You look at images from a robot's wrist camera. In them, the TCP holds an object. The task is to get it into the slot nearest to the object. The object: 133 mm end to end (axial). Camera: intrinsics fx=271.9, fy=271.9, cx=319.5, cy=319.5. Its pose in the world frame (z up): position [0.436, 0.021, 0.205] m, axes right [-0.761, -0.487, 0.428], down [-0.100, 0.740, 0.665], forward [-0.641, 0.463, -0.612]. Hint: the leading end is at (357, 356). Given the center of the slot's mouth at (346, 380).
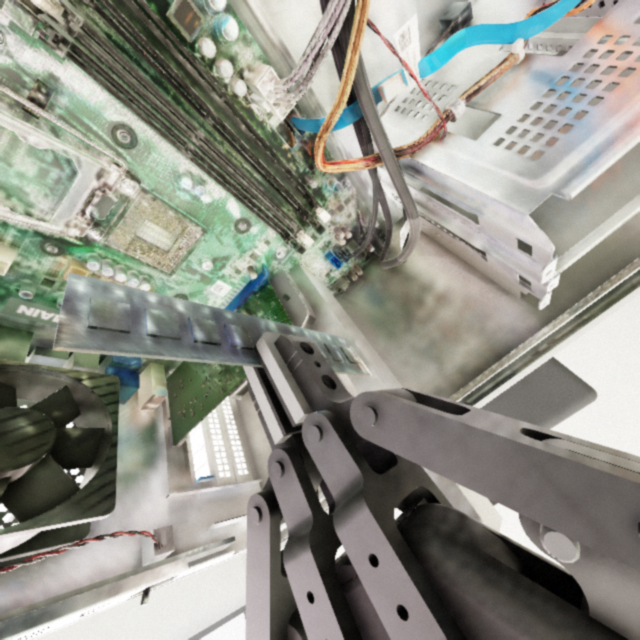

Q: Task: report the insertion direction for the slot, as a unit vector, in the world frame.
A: [-0.95, 0.32, 0.00]

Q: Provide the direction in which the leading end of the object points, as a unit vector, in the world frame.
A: [-0.99, 0.14, -0.02]

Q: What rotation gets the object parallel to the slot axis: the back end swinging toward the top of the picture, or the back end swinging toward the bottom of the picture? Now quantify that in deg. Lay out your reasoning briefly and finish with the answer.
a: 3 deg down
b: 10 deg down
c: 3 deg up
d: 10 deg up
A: Leading end at (357, 356)
50 mm back along its center line: (297, 346)
If it were straight, that would be at (309, 331)
The difference has a component of 17.8 px toward the bottom of the picture
At about 2.12 px/mm, that's 17.8 / 2.12 = 8.4 mm
Its back end leans asin(8.4 / 50) = 10° that way, so its leading end points toward the top of the picture
=> d

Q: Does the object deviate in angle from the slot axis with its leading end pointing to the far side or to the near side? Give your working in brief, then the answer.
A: If it were straight, the object would be seen about 30° from end-on
It's seen about 36° from end-on
Its back end leans 36 - 30 = 6° to the far side, so its leading end points to the near side
=> Near side

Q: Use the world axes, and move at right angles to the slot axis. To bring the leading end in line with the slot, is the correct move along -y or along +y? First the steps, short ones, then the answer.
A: Move toward the bottom of the picture ≈ 16.2 mm, along [0.28, 0.81, 0.52]
Move to the far side ≈ 4.3 mm, along [0.17, 0.49, -0.86]
y: 16.2 × 0.81 + 4.3 × 0.49 = 15.2 mm
=> +y

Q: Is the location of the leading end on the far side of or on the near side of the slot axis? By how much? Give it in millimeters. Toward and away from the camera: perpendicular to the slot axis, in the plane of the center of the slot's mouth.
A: 4.3 mm to the near side

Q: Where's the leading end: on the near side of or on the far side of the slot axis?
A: Near side

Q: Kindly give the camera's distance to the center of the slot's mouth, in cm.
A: 17.5 cm

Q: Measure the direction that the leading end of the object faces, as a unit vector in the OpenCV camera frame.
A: [0.68, 0.19, 0.71]

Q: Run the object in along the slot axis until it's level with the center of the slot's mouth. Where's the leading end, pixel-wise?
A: (361, 358)
